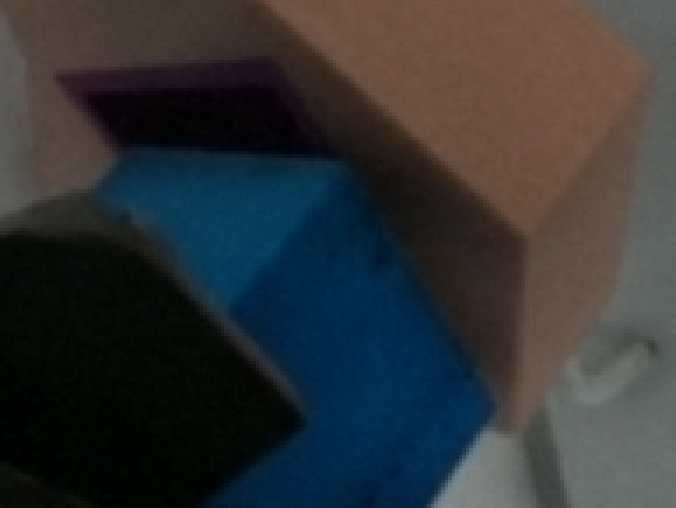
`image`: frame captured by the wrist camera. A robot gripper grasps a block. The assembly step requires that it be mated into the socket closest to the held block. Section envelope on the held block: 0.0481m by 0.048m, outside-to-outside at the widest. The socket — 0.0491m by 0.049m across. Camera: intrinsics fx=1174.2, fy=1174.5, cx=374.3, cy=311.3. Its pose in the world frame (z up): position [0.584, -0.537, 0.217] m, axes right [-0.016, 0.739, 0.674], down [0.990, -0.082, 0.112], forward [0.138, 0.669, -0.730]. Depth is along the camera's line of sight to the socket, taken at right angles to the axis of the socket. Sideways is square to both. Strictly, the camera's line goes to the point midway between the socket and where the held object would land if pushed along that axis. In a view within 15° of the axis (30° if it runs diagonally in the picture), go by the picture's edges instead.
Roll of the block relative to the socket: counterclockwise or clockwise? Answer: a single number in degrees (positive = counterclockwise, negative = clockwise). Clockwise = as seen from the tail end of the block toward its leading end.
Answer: -3
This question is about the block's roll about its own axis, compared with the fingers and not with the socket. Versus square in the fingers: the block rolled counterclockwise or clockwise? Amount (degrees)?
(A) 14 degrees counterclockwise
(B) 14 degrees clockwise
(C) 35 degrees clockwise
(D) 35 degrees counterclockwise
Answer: B
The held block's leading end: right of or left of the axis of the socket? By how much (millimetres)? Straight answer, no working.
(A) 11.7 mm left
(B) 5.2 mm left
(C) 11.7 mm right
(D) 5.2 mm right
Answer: C
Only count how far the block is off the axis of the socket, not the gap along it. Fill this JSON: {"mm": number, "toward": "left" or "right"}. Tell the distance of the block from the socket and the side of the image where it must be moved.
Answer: {"mm": 11.7, "toward": "left"}
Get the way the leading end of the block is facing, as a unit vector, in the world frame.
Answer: [-0.67, 0.74, -0.01]
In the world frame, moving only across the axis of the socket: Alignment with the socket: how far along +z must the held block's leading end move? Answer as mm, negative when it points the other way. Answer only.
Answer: -9.9
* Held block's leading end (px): (313, 273)
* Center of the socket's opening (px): (258, 217)
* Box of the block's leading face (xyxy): [129, 143, 503, 408]
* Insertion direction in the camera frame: [0.56, -0.72, 0.41]
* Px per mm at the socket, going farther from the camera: 2.7
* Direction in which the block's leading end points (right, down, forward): [0.55, -0.72, 0.41]
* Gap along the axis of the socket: 3.1 mm
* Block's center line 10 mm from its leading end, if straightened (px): (272, 322)
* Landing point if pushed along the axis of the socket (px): (325, 258)
